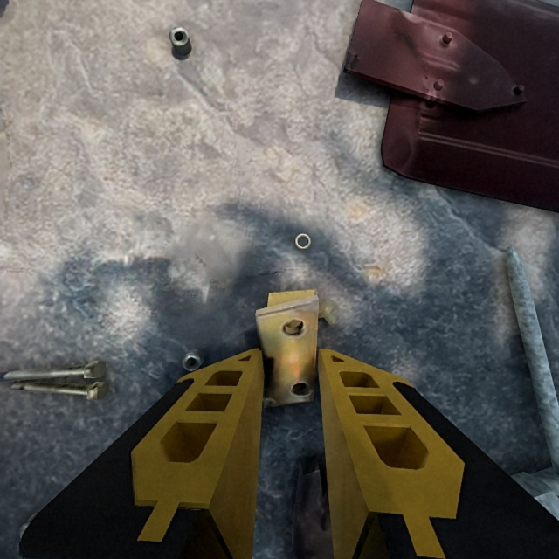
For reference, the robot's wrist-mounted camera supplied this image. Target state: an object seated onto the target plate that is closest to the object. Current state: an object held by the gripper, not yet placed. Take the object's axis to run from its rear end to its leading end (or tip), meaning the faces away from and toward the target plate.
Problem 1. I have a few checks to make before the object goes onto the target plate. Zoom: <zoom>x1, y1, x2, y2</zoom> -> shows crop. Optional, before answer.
<zoom>150, 240, 410, 500</zoom>
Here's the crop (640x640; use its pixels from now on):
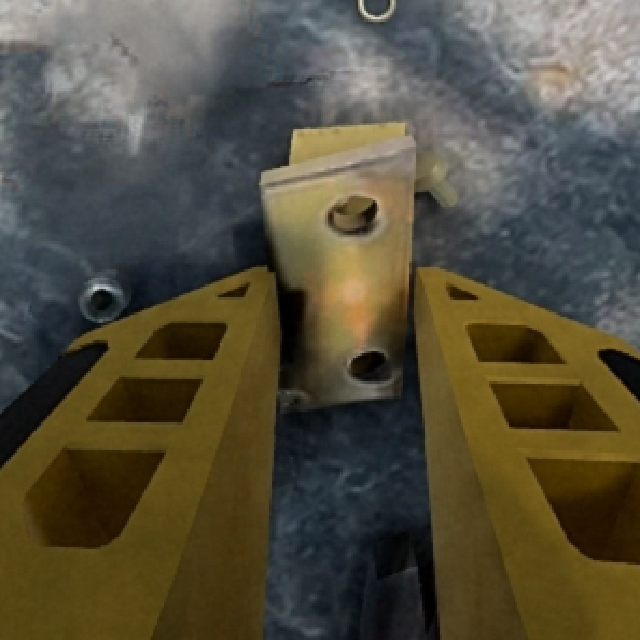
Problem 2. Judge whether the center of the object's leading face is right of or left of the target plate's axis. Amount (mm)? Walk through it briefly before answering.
Leading end at [336, 287], target plate at [332, 261]
Gap along the axis ≈ 15.3 mm
Pushed straight on, it lands at [331, 259]
Its miss has a component of 0.2 px left
Scale that way ≈ 4.24 px/mm
Offset = 0.2 / 4.24 = 0.0 mm
So: 0.0 mm
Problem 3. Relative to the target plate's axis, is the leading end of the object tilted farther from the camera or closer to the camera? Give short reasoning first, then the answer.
If it were straight, the object would be seen about 24° from end-on
It's seen about 48° from end-on
Its rear end leans 48 - 24 = 24° farther from the camera, so its leading end points closer to the camera
So: closer
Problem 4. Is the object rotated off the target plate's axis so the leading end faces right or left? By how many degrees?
right, 5°
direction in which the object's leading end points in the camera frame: [-0.02, -0.42, 0.91]
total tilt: 25°
